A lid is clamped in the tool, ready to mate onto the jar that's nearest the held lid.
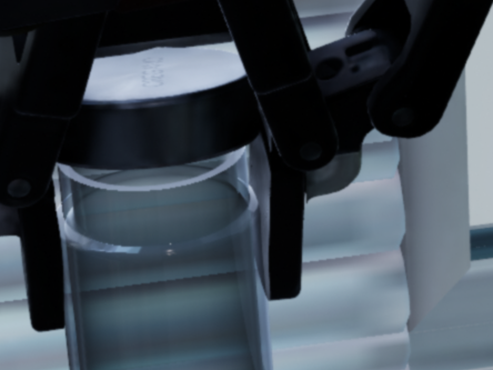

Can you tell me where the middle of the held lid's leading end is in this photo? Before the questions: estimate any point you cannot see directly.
(150, 138)
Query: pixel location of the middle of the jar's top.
(151, 150)
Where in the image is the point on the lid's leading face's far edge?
(148, 111)
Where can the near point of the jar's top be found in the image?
(154, 190)
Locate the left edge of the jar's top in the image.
(55, 158)
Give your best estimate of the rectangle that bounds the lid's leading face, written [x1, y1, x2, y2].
[39, 109, 261, 170]
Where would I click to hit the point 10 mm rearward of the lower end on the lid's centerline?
(146, 90)
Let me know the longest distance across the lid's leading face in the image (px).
222
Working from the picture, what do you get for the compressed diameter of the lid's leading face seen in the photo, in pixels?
58
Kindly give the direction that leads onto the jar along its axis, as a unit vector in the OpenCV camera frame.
[0.07, 0.90, 0.42]
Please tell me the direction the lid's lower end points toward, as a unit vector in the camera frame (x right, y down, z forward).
[0.08, 0.96, 0.28]
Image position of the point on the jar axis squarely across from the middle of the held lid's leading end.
(149, 131)
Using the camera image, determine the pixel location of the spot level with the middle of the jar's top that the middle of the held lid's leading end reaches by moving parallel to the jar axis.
(152, 157)
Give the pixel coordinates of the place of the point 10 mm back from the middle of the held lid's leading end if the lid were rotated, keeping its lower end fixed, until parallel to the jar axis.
(146, 92)
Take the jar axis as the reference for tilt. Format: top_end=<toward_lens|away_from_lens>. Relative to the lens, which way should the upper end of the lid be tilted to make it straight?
top_end=toward_lens
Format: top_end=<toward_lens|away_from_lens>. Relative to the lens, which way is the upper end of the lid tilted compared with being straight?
top_end=away_from_lens
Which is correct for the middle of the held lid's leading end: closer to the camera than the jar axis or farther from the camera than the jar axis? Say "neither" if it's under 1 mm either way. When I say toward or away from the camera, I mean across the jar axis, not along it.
closer
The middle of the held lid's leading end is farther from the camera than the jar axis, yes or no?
no
